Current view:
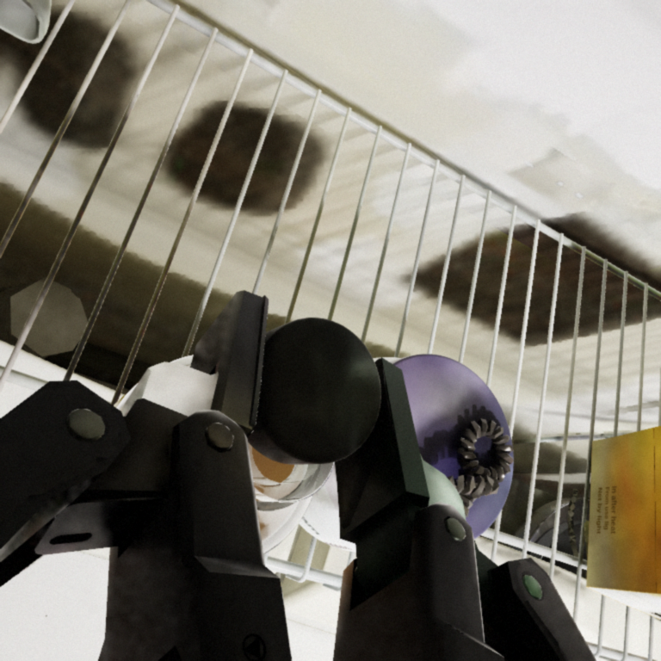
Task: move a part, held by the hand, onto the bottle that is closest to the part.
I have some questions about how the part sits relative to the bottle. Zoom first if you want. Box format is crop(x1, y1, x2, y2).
crop(120, 140, 510, 530)
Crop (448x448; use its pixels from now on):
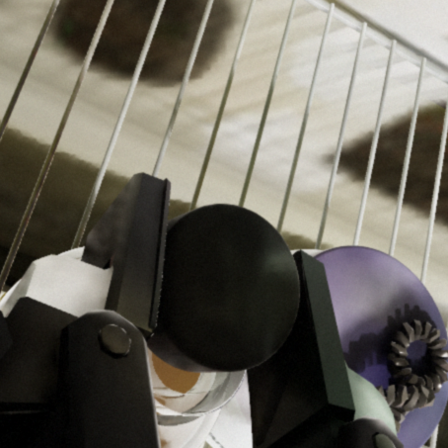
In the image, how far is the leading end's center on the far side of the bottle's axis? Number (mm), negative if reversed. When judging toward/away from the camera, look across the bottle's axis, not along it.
-1
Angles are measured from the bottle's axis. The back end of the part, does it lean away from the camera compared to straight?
Yes
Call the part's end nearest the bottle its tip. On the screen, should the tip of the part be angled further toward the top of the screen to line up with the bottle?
No
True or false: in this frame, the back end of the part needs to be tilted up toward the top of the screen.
True
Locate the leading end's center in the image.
[201, 291]
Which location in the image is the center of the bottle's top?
[197, 353]
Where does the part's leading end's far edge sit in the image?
[266, 280]
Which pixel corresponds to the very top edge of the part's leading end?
[187, 214]
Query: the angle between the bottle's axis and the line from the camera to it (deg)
23°
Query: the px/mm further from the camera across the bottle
4.6
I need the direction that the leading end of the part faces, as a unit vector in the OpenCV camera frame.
[-0.50, 0.19, 0.85]
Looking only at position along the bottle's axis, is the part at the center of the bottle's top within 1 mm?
No
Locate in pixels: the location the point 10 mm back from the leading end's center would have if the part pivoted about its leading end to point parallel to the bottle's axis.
[223, 285]
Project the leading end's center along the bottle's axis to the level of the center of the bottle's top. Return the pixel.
[181, 297]
